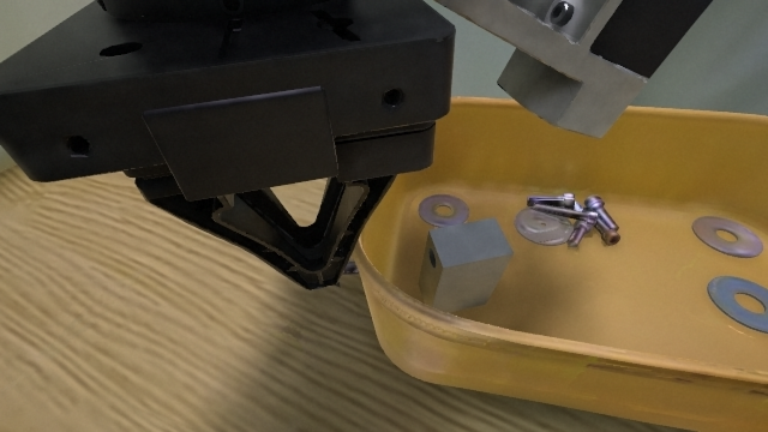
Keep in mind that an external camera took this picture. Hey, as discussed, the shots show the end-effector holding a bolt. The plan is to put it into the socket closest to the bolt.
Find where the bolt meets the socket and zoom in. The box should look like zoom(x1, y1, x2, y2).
zoom(310, 200, 440, 330)
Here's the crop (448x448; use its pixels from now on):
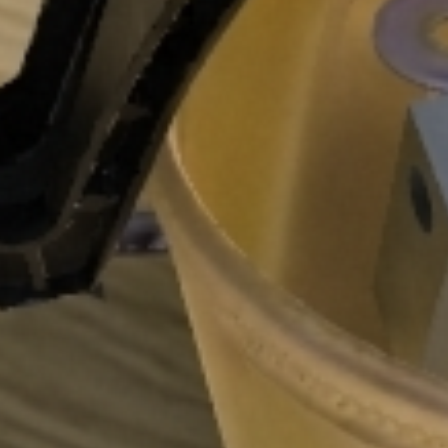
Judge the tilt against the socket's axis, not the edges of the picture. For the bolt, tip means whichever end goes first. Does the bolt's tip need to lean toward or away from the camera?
It needs to lean toward the camera.
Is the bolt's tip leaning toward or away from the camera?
It's leaning away from the camera.
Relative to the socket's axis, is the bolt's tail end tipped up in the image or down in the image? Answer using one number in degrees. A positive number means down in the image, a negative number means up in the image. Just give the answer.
-8
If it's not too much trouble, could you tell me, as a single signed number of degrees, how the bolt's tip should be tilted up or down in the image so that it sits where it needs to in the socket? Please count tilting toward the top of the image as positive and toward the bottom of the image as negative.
+8°
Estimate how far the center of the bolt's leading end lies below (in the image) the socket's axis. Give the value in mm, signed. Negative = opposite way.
-2.0
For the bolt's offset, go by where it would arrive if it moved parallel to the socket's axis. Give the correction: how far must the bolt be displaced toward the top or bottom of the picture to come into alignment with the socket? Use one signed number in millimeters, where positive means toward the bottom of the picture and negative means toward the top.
+2.0 mm
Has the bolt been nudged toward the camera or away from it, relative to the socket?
Away from it
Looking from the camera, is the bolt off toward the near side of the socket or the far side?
Far side
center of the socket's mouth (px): x=420, y=199
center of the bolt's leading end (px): x=175, y=231
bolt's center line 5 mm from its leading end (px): x=135, y=233
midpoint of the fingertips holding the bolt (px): x=31, y=241
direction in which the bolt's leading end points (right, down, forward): [0.95, -0.01, 0.30]
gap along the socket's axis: 30.0 mm
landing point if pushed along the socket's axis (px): x=409, y=184
